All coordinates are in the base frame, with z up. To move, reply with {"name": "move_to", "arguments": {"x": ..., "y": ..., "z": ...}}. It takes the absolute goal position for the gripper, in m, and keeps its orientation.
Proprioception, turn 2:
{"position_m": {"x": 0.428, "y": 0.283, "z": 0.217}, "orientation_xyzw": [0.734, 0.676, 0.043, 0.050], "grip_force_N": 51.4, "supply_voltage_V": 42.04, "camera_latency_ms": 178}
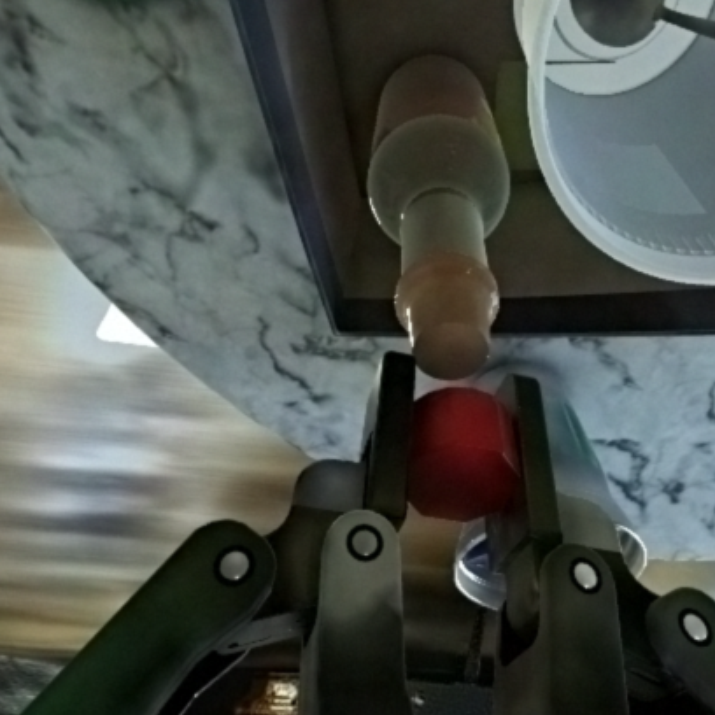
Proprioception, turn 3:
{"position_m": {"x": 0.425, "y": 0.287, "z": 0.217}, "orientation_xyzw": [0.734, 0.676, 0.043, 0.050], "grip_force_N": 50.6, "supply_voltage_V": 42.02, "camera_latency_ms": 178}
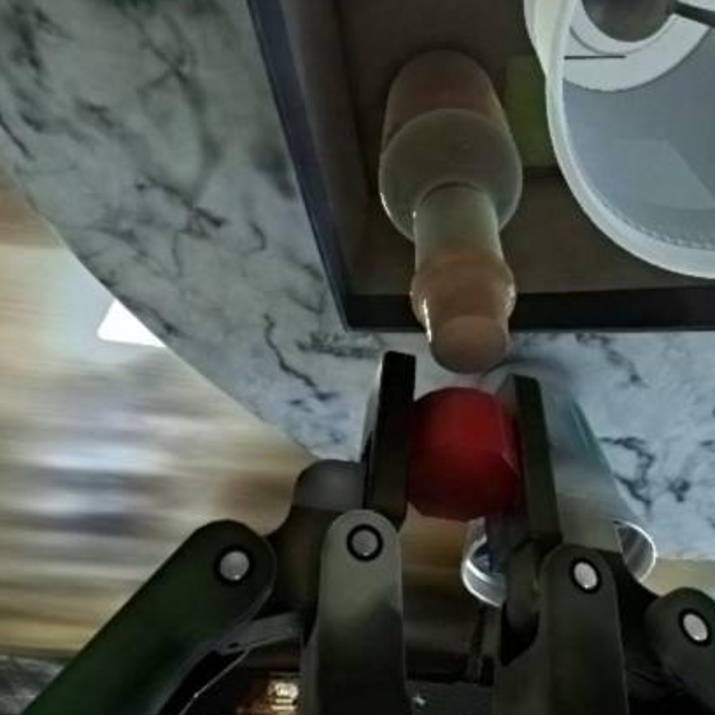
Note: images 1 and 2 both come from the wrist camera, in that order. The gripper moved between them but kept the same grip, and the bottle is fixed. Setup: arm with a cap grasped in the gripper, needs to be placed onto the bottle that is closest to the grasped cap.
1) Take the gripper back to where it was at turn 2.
{"name": "move_to", "arguments": {"x": 0.428, "y": 0.283, "z": 0.217}}

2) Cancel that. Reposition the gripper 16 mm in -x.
{"name": "move_to", "arguments": {"x": 0.409, "y": 0.287, "z": 0.217}}
